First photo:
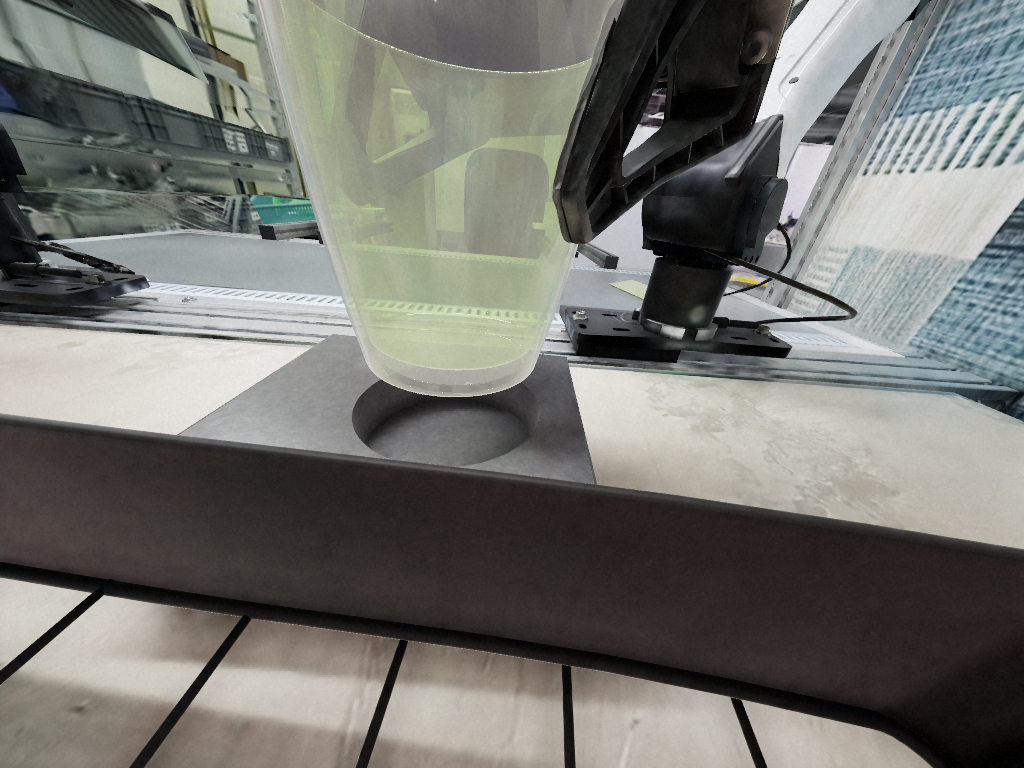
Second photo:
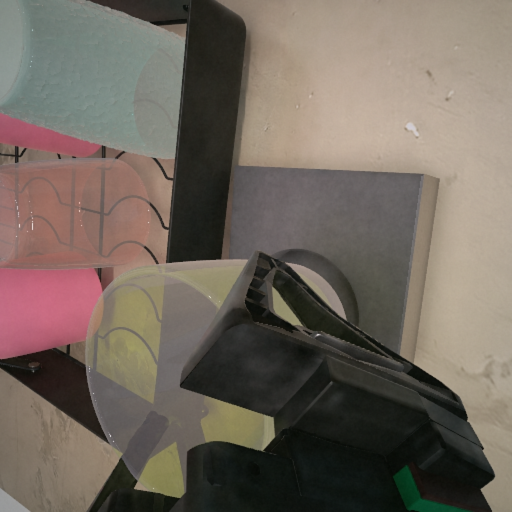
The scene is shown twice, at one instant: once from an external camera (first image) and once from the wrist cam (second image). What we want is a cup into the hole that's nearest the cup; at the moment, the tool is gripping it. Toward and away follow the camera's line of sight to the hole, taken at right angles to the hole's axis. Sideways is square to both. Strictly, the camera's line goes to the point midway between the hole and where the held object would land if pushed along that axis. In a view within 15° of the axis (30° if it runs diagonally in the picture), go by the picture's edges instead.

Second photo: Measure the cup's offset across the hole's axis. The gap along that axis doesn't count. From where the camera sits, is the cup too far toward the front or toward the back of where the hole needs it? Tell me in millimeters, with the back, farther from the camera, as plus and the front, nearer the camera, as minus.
-4.1 mm
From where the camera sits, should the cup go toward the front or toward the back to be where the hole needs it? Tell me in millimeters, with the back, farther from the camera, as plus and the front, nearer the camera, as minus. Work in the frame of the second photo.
+4.1 mm
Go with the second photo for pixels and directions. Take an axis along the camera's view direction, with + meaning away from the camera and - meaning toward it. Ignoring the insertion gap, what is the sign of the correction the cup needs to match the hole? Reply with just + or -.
+
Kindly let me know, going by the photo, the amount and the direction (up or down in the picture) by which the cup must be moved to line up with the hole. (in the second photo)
Up, 3.5 mm
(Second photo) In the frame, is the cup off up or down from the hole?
down
